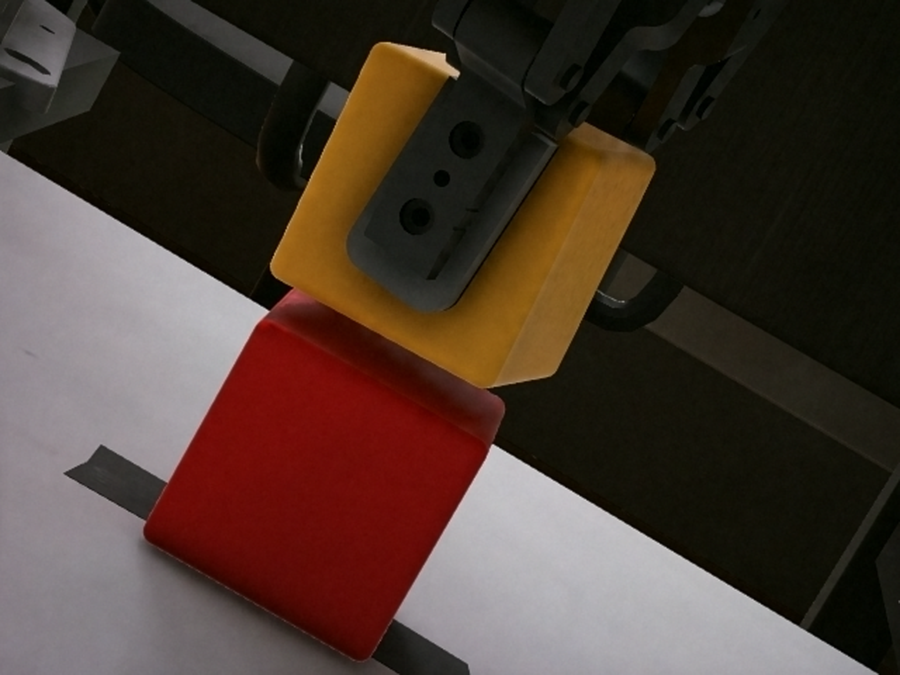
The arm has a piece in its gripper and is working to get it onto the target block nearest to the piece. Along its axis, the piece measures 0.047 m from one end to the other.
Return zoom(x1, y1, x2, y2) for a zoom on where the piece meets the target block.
zoom(180, 180, 610, 610)
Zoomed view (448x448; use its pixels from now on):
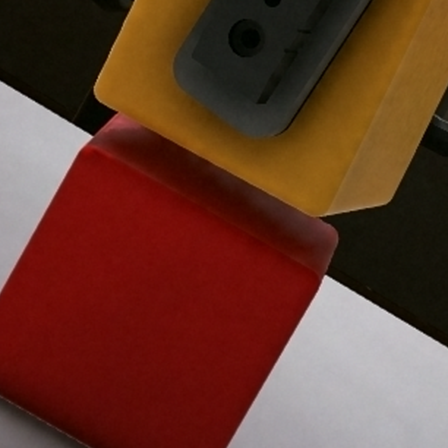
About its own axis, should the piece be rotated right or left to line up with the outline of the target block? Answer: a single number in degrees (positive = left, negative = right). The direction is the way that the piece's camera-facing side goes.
-13
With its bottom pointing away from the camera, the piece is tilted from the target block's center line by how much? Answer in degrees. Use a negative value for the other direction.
-1
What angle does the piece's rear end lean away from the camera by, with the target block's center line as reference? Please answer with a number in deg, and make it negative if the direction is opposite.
1
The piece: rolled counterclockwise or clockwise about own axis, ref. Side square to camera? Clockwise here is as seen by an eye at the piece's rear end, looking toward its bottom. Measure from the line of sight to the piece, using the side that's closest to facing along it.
clockwise
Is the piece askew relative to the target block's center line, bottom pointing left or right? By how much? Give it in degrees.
right, 4°
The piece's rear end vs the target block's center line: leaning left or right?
left
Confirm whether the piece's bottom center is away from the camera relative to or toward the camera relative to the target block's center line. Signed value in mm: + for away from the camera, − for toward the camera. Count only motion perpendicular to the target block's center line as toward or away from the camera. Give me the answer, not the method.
3.9
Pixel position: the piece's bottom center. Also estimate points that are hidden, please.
(241, 154)
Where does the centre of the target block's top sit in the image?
(219, 188)
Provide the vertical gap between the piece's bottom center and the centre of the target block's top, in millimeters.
6.5 mm
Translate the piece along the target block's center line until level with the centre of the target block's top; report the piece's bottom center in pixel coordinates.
(224, 185)
